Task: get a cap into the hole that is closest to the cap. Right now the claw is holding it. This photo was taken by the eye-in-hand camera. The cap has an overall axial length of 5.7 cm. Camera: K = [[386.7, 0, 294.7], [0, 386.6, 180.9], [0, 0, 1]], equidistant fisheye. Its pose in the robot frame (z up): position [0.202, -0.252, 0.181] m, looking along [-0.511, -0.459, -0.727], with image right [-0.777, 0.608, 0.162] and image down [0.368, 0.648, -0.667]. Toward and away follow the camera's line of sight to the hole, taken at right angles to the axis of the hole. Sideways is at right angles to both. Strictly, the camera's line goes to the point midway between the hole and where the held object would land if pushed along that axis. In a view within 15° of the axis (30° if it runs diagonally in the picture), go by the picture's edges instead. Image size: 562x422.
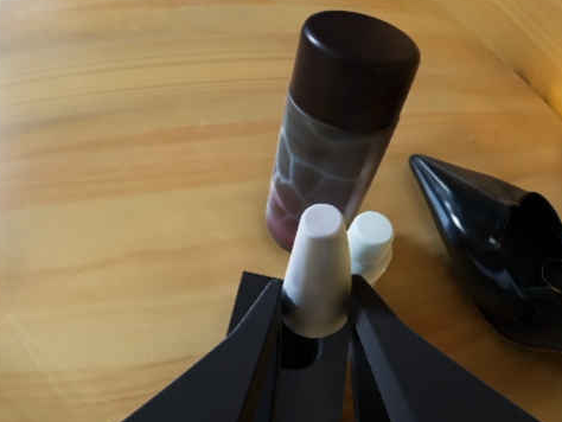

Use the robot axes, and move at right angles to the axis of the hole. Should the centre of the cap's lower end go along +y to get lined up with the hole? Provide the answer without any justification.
yes
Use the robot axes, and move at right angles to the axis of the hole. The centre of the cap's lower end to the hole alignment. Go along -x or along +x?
+x
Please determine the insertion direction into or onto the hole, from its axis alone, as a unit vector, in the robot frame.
[0.00, 0.00, -1.00]
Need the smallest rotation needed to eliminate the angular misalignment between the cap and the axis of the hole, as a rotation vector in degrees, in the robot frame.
[-2, -12, 0]
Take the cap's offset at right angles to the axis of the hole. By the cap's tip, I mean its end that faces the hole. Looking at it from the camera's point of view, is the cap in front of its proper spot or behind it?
behind
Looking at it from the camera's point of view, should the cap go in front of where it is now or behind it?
front
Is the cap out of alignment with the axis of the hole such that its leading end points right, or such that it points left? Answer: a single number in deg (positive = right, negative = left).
+7
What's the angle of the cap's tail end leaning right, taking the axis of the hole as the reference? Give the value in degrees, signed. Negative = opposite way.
-7
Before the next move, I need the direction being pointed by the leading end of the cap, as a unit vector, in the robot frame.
[-0.20, 0.03, -0.98]
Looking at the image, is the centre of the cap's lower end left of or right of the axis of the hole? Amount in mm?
1.8 mm right
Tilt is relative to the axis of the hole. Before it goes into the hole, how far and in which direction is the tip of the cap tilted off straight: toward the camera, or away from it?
10° away from the camera
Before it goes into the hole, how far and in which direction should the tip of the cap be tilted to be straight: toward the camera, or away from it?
10° toward the camera
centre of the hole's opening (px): (291, 341)
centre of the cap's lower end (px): (314, 306)
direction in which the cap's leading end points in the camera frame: [0.01, 0.60, 0.80]
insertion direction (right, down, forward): [-0.16, 0.67, 0.73]
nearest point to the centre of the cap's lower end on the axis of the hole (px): (302, 319)
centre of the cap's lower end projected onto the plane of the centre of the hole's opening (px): (302, 330)
